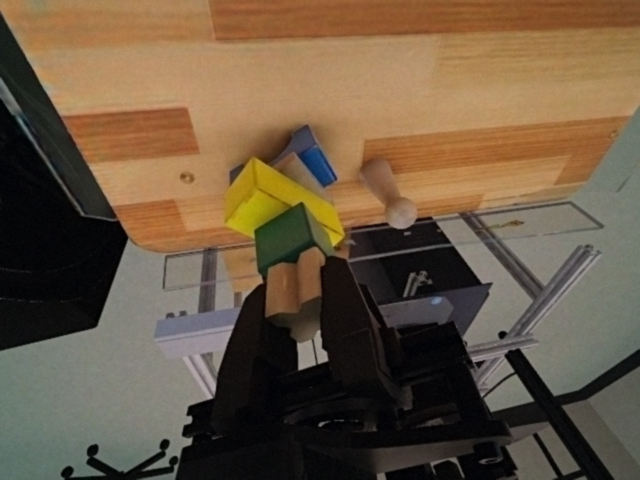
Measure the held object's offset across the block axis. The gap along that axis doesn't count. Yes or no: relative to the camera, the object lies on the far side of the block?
No
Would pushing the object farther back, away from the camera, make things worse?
No
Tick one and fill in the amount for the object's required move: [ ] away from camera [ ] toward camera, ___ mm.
Away from camera, 3.8 mm
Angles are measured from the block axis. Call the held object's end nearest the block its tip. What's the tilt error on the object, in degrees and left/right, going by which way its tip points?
8° right
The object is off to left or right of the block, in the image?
Right
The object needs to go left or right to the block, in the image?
Left
